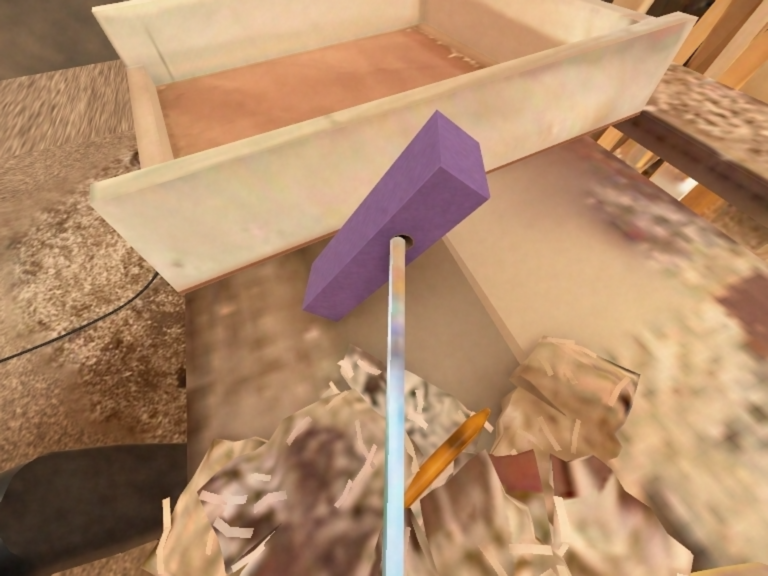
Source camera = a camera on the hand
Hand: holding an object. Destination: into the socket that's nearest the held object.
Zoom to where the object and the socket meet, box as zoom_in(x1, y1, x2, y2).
zoom_in(330, 200, 430, 300)
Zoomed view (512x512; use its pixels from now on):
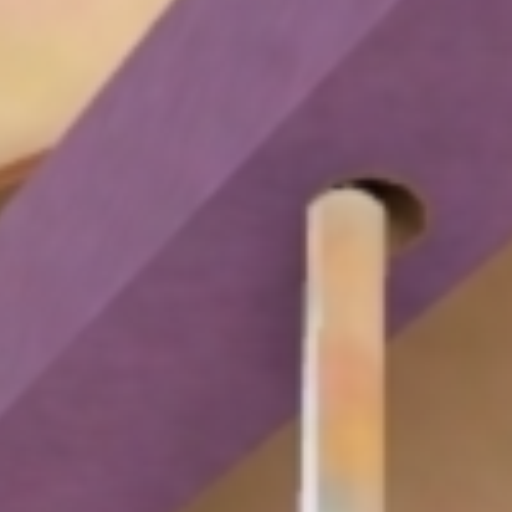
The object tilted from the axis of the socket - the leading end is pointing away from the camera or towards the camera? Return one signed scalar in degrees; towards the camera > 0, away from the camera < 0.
7
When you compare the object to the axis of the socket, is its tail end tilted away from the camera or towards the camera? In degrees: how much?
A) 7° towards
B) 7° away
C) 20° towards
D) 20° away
B
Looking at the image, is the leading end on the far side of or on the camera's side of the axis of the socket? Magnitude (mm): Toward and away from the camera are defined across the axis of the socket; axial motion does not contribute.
3 mm to the camera's side
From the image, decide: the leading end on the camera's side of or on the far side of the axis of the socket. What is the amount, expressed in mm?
3 mm to the camera's side
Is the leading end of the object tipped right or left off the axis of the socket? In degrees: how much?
1° left
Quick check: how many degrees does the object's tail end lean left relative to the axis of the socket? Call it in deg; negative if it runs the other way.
-1
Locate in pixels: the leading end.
(346, 198)
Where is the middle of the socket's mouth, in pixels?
(368, 217)
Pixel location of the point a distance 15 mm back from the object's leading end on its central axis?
(344, 353)
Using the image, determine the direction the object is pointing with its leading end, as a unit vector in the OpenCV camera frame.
[0.03, -0.88, 0.47]
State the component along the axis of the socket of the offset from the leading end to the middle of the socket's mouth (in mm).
1
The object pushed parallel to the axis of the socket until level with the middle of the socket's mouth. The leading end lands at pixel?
(347, 193)
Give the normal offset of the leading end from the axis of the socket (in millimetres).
3
